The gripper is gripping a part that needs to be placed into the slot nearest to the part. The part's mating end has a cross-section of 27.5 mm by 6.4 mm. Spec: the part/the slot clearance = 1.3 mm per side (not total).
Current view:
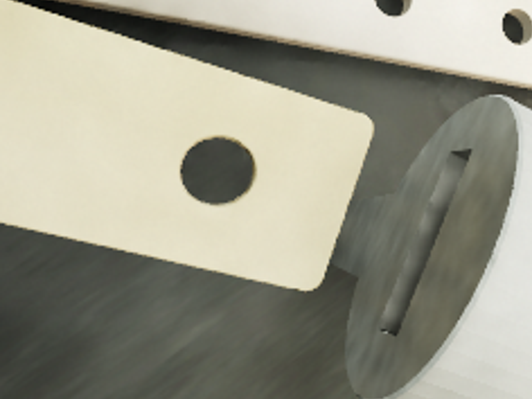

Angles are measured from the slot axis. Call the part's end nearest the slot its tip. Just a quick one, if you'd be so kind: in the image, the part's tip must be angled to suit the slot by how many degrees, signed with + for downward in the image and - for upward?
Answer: +8°

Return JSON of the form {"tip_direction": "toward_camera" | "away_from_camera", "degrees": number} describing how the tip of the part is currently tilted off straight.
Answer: {"tip_direction": "toward_camera", "degrees": 5}

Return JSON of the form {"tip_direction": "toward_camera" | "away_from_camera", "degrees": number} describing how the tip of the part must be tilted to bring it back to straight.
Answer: {"tip_direction": "away_from_camera", "degrees": 5}

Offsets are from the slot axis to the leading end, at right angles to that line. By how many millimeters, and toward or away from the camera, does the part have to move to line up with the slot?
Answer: 3.9 mm toward the camera.

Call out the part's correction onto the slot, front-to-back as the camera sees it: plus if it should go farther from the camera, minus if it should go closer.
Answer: -3.9 mm

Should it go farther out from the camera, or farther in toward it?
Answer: Farther in toward the camera, 3.9 mm.
